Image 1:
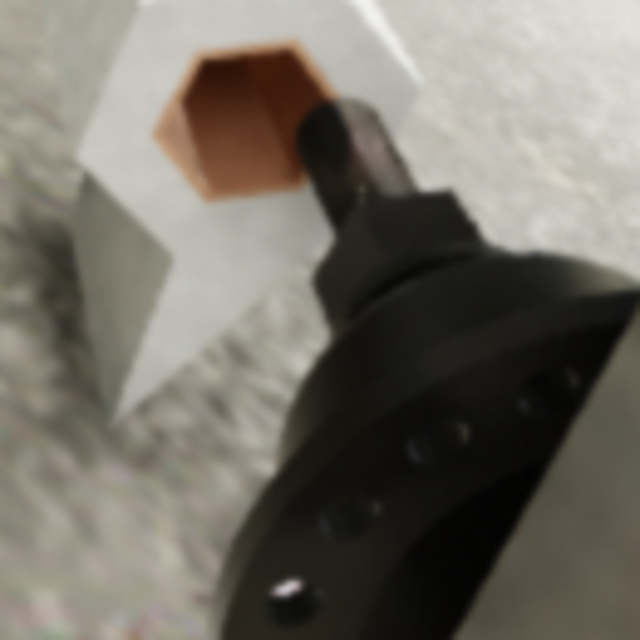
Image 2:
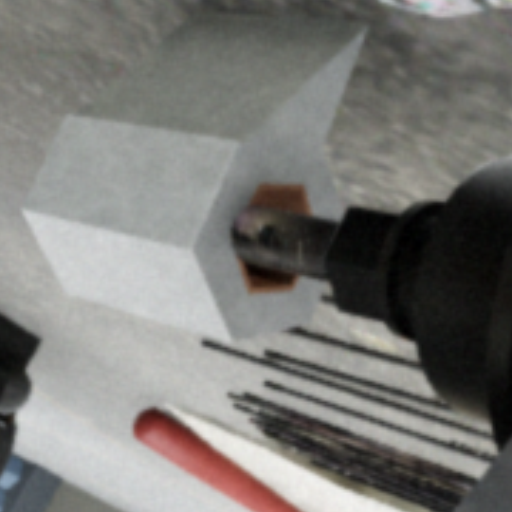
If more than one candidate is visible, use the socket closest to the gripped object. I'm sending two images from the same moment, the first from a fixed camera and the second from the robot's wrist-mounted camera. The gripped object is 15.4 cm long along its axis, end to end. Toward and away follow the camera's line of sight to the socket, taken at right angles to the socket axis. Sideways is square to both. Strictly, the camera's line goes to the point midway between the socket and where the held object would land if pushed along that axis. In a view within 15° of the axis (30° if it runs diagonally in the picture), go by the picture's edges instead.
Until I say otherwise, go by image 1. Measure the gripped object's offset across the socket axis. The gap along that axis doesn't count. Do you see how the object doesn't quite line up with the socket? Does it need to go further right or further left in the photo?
It needs to go further left.

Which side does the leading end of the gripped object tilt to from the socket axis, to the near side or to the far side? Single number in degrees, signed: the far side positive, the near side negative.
-1

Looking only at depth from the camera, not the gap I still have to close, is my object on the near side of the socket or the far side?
It's on the far side.

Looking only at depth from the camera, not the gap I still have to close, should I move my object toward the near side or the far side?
Toward the near side.

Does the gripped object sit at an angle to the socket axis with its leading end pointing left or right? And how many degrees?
0°

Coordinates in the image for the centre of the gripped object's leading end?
[336, 131]

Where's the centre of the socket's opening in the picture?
[250, 122]

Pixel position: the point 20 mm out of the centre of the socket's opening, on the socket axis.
[304, 256]

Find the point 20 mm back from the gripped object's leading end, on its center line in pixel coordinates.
[405, 267]

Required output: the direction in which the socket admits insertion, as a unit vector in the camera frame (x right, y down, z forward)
[-0.15, -0.40, 0.90]

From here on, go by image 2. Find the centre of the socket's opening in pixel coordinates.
[276, 238]

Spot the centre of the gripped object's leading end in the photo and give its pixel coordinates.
[247, 233]

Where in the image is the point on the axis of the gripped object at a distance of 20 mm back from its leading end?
[364, 258]

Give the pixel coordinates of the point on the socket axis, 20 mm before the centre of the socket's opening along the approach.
[392, 264]

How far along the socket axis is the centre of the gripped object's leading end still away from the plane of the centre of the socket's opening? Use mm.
1.5 mm

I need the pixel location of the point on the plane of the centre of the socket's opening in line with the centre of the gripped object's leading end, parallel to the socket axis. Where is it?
[239, 231]

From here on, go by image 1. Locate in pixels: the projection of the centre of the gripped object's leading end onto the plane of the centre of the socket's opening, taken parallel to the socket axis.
[332, 122]
